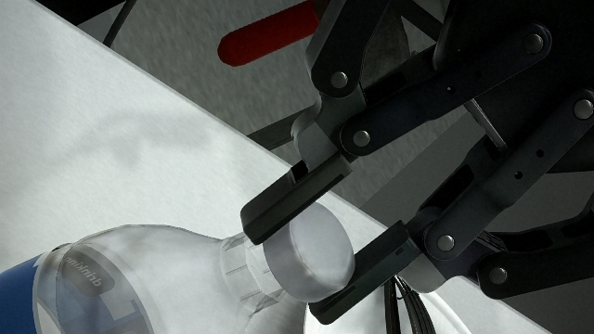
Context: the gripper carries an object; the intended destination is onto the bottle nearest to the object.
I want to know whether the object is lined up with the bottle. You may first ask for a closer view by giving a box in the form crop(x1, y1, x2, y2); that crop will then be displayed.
crop(190, 184, 340, 334)
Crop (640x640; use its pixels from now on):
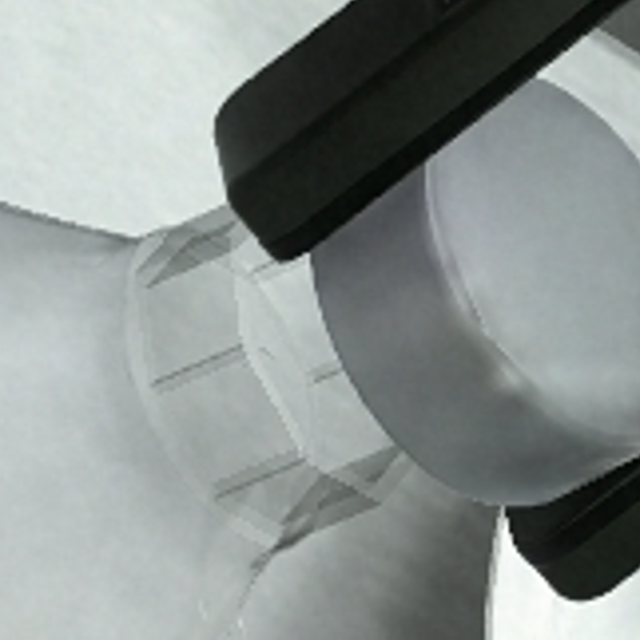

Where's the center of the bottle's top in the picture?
(327, 343)

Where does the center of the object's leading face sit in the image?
(447, 320)

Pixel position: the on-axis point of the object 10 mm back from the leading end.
(550, 266)

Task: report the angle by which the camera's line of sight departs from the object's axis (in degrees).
55.0°

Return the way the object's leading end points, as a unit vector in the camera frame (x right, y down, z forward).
[-0.72, 0.41, 0.56]

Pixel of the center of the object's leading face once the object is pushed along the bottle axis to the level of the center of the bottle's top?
(361, 357)

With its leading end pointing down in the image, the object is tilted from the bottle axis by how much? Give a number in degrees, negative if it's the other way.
3.8

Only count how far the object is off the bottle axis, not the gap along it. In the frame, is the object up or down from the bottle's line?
It's down from the line in the frame.

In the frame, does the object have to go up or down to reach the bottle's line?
It has to go up in the frame.

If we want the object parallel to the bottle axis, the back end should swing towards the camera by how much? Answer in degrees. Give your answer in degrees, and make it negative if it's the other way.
-8.4

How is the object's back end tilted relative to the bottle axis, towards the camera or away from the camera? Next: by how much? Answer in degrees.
Towards, 8.4°

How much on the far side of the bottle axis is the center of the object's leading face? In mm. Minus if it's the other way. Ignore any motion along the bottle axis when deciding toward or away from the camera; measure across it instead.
4.0

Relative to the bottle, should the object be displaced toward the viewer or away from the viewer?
Toward the viewer
